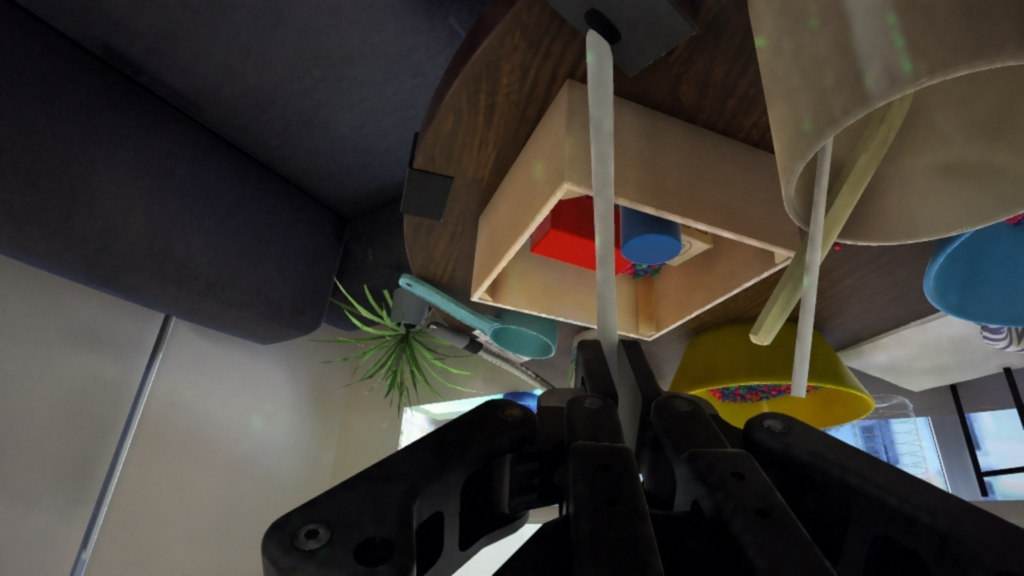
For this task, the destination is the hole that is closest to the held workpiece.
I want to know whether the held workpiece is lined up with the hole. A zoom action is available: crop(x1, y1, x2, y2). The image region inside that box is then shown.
crop(490, 0, 670, 180)
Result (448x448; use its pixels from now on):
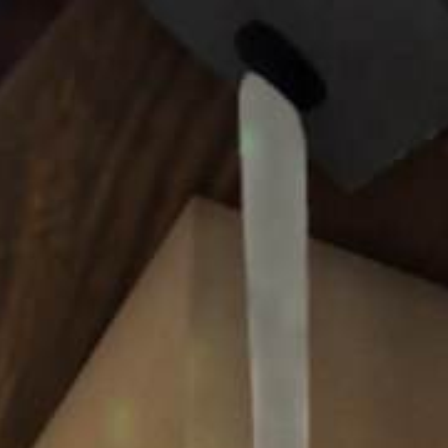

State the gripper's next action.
Swing the held workpiece's rear end 4° towards the camera, pivoting on its leading end. Move the held workpiece 2 mm away from the camera. Then guide it straight in.
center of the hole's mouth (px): [281, 67]
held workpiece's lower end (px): [271, 96]
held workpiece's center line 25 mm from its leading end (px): [275, 222]
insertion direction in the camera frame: [0.07, -0.89, 0.45]
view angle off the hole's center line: 38°
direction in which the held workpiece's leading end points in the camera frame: [0.04, -0.92, 0.39]
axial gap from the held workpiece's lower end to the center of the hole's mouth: 9 mm
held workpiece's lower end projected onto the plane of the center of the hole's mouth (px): [271, 56]
